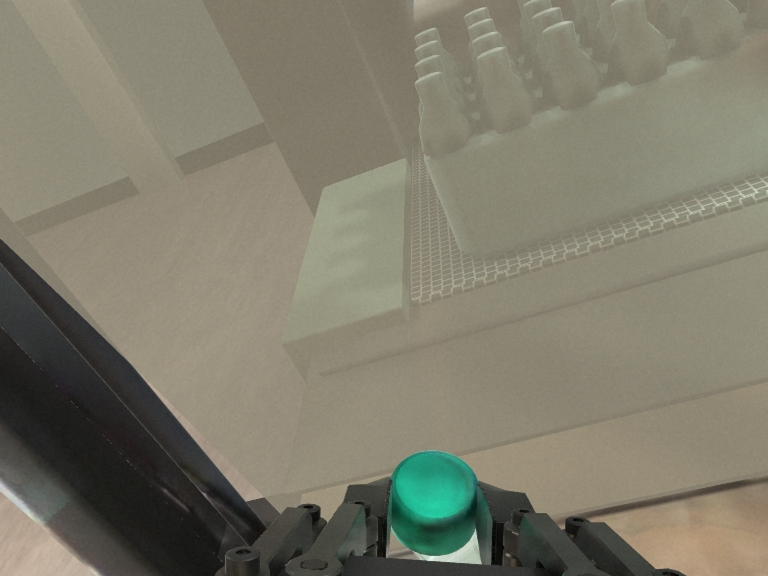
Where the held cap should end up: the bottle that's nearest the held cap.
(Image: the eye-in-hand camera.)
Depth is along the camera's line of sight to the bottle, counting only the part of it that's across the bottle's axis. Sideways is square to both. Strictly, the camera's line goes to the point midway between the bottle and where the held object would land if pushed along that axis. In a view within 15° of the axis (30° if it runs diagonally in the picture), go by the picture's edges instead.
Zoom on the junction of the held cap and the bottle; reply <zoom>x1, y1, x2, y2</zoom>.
<zoom>350, 436, 490, 576</zoom>
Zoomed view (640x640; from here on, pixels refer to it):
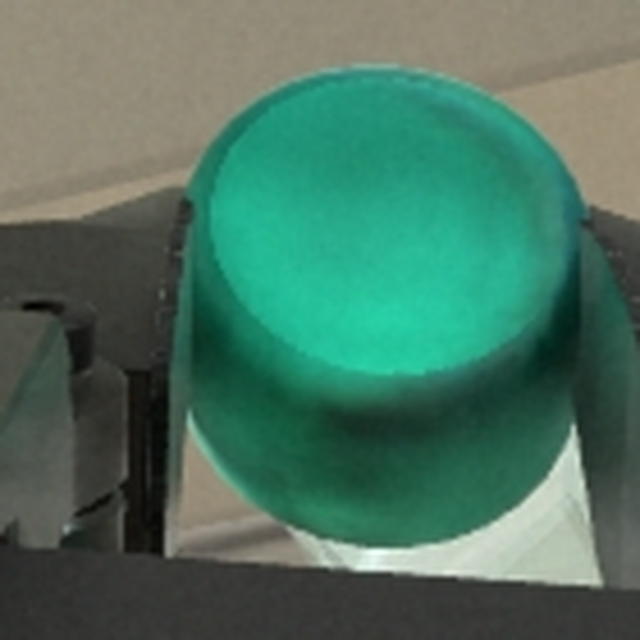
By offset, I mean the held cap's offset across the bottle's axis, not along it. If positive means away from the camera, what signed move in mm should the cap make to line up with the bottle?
-3.6 mm
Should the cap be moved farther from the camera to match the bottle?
No
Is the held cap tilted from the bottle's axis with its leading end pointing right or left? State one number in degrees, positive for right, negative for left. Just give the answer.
-19
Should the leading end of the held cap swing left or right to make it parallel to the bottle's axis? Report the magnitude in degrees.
Right, 19 degrees
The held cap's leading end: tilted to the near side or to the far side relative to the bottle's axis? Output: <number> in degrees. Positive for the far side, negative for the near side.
+11
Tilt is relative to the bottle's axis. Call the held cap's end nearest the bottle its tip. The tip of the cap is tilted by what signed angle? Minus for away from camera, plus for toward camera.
-11°
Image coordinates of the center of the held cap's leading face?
(376, 364)
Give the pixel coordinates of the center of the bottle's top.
(434, 453)
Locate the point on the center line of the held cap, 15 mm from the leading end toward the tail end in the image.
(385, 242)
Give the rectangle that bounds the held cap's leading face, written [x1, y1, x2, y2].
[174, 195, 579, 551]
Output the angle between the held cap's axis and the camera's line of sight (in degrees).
34 degrees
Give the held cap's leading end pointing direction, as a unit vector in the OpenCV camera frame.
[0.00, 0.80, 0.60]
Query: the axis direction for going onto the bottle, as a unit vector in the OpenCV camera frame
[0.38, 0.78, 0.51]
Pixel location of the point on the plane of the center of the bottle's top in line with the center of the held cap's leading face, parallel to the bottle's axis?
(410, 423)
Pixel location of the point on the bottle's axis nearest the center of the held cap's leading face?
(400, 393)
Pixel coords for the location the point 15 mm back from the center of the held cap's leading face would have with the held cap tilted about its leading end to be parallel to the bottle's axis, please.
(307, 242)
